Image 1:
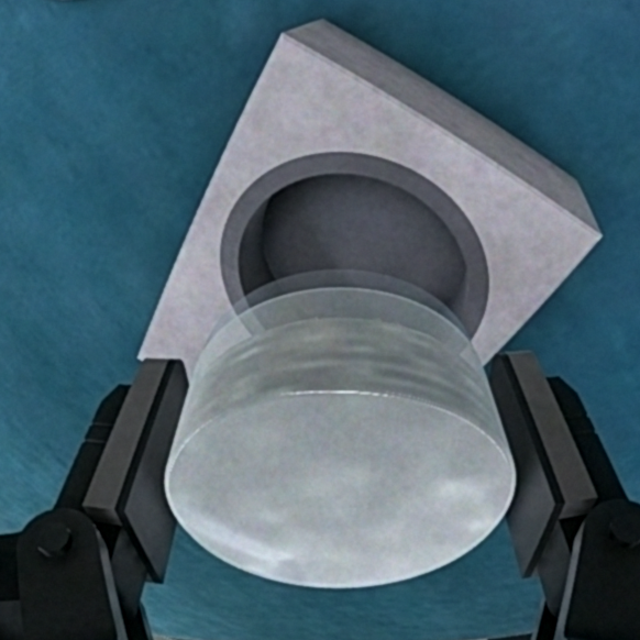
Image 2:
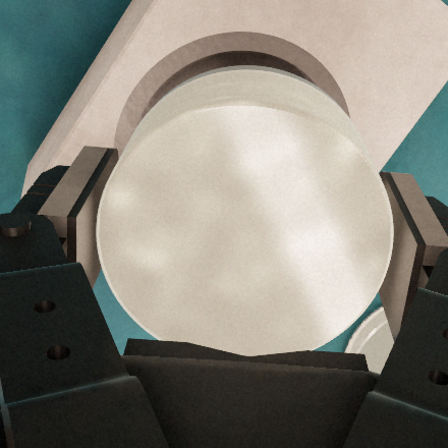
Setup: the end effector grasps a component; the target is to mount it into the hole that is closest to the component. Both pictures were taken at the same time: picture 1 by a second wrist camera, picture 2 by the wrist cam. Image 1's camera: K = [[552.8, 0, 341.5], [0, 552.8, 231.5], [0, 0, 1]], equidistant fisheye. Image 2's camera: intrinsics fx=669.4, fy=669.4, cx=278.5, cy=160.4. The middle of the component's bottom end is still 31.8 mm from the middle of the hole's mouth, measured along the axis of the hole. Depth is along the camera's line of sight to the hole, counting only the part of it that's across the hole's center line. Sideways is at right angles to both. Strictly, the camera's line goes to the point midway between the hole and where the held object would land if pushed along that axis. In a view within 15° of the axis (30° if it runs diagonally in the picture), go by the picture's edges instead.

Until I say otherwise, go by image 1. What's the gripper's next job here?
Swing the component's back end 13° to the left and 3° away from the viewer, pivoting on its leading end. Move the component 6 mm to the left and 3 mm toward the viewer. Then guide it straight in.
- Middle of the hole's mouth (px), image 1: (348, 284)
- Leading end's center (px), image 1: (338, 388)
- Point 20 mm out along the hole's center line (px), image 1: (330, 333)
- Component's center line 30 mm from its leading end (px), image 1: (340, 511)
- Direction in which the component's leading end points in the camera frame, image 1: [-0.01, -0.45, 0.89]
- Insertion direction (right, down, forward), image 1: [0.21, -0.44, 0.87]
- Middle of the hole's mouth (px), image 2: (237, 152)
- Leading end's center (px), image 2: (247, 182)
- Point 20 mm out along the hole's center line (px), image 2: (253, 180)
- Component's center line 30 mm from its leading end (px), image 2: (245, 243)
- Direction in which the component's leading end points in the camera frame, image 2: [-0.03, -0.36, 0.93]
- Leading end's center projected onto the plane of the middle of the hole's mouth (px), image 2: (223, 136)
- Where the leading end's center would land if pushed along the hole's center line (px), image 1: (366, 301)
